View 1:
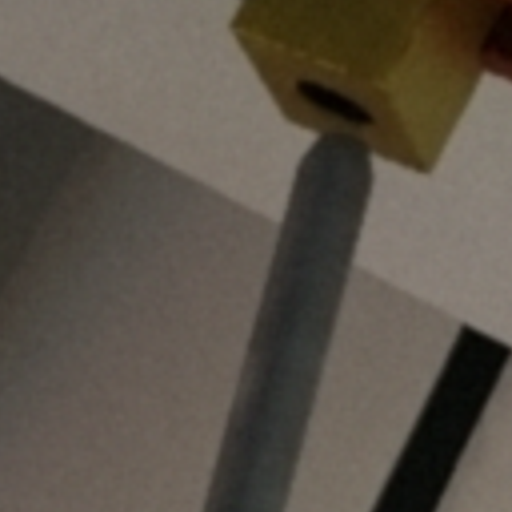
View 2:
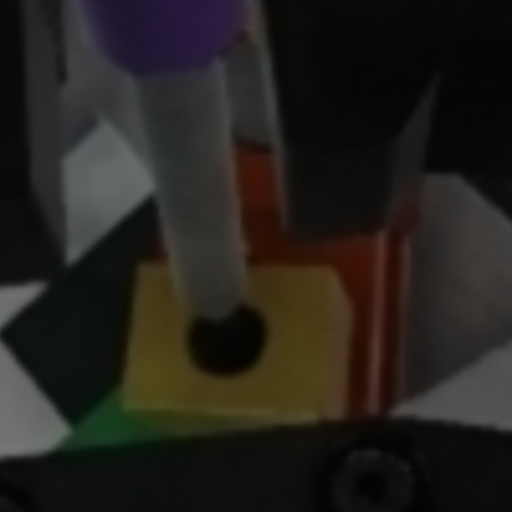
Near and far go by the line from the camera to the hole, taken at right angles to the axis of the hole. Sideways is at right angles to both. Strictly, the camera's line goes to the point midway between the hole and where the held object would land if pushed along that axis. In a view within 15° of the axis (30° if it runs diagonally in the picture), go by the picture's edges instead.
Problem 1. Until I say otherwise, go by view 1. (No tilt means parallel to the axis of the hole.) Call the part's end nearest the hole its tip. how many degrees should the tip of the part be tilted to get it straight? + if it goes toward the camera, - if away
-5°

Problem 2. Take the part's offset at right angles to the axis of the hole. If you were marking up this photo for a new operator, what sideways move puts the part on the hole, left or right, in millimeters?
Left, 2.8 mm

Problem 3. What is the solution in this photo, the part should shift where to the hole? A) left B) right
A

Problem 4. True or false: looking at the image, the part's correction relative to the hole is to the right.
False

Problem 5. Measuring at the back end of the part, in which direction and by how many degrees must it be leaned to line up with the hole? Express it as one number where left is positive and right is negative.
+11°

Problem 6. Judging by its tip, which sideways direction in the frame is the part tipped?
Left

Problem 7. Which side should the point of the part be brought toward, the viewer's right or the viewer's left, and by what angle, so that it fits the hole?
The viewer's right, 11°

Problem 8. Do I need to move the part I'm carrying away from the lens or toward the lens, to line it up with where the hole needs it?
I need to move it away from the lens.

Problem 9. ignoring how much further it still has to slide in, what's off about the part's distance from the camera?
it's too close

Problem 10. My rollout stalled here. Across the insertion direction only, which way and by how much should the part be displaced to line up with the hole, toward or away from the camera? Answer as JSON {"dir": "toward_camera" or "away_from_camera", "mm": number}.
{"dir": "away_from_camera", "mm": 2.1}
